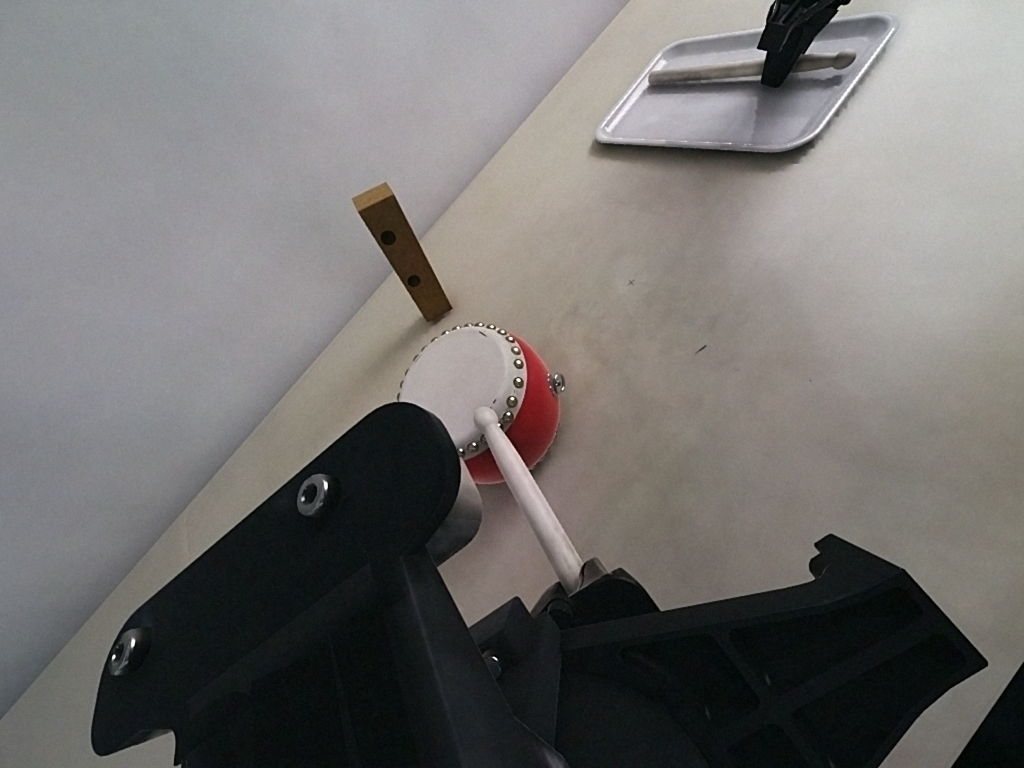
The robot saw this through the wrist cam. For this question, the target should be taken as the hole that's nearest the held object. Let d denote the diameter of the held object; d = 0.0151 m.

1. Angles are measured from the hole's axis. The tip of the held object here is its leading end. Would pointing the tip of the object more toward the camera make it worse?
Yes
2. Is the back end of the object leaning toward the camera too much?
No
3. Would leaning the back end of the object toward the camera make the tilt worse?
No
